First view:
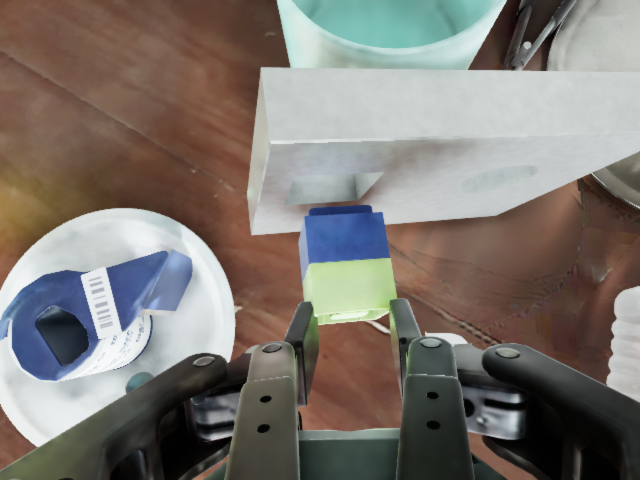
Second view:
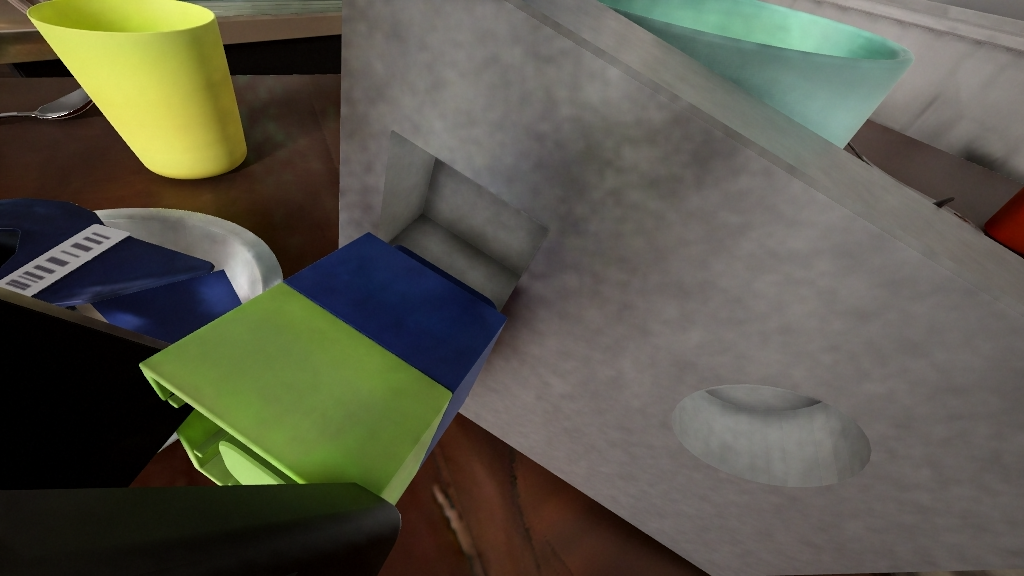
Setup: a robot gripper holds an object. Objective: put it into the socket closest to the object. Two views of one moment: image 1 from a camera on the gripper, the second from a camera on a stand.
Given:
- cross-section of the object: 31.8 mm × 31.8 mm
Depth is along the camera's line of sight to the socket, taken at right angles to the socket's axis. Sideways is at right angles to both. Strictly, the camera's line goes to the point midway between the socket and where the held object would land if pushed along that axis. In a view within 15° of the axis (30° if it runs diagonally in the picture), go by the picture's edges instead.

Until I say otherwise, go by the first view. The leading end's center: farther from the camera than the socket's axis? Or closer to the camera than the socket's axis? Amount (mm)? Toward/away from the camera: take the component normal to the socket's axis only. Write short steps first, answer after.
The first view: leading end at (336, 218), socket at (330, 189)
The second view: leading end at (433, 313), socket at (448, 242)
Let g be the gap along the axis, d the offset away from the first view's camera, and s the offset to the right in the first view
s ≈ 0.8 mm
In the first view it looks 12.4 mm out along the axis: 0.95 g + 0.31 d = 12.4
In the second view it looks 8.6 mm across the axis (right is positive): 0.56 d + 0.83 s = 8.6
Solving: g = 8.4 mm, d = 14.2 mm
Answer: 14.2 mm farther
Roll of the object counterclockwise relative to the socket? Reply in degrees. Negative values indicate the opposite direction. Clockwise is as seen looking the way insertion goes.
4
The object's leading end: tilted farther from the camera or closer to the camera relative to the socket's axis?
farther
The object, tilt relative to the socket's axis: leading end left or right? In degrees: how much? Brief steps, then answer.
Leading end at (336, 218)
30 mm back along its center line: (345, 285)
If it were straight, that would be at (346, 286)
The difference has a component of 0.9 px left
At about 2.41 px/mm, that's 0.9 / 2.41 = 0.4 mm
Its tail end leans asin(0.4 / 30) = 1° that way, so its leading end points right
Answer: 1 degree right
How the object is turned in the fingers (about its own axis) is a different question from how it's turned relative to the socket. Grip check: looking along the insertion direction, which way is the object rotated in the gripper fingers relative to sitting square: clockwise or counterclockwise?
Clockwise
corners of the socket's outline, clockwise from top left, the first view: (295, 176), (384, 172), (357, 200), (283, 205)
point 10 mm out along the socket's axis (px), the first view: (333, 213)
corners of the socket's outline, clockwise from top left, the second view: (391, 128), (550, 228), (491, 325), (375, 251)
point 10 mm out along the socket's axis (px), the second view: (422, 269)
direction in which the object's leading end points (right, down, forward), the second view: [0.40, -0.51, 0.76]
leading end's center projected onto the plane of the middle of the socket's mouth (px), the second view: (453, 290)
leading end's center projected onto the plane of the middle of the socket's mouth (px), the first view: (333, 199)
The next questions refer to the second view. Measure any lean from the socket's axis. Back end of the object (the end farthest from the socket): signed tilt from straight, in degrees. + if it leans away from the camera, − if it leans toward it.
-6°
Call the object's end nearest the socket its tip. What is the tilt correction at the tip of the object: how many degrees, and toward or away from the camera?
6° toward the camera
